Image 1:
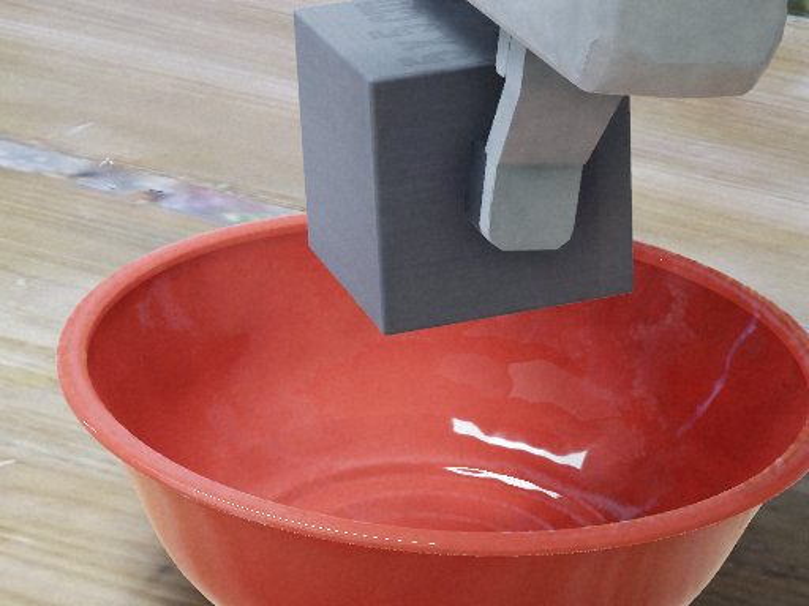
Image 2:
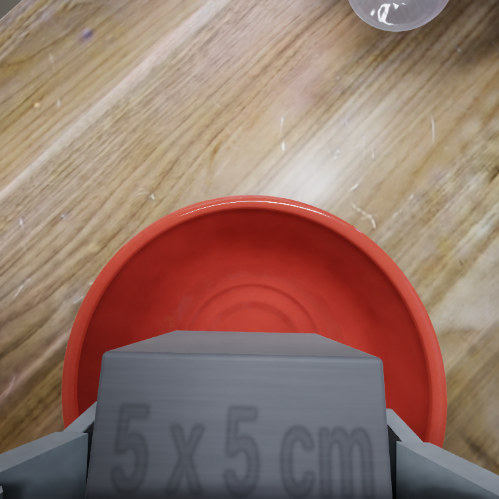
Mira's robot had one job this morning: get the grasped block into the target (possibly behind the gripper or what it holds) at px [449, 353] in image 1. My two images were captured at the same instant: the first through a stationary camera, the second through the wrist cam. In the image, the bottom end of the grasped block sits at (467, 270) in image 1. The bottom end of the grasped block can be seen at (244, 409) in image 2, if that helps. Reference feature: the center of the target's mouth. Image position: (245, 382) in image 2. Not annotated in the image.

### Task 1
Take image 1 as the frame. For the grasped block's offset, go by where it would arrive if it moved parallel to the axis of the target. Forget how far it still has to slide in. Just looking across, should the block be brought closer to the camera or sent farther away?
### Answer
closer

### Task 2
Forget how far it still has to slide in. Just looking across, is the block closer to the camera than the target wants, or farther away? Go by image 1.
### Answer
farther away

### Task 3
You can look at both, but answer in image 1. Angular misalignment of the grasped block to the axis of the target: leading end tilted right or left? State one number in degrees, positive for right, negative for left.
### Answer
6

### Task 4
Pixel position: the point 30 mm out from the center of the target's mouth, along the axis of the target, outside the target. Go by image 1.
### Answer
(458, 221)

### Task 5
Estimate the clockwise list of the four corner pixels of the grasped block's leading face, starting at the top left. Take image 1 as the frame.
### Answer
(307, 247), (541, 209), (635, 293), (384, 337)

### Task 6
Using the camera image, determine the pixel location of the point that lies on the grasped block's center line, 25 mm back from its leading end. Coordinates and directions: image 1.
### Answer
(462, 157)

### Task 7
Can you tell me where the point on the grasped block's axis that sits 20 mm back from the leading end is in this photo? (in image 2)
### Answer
(242, 434)

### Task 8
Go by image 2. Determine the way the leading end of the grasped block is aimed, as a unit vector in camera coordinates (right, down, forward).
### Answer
[0.00, 0.20, 0.98]

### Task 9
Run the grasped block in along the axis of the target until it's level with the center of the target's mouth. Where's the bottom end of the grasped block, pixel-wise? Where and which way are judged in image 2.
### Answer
(247, 390)

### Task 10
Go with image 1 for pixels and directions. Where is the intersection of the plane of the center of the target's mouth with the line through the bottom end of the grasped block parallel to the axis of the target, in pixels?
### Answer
(461, 350)
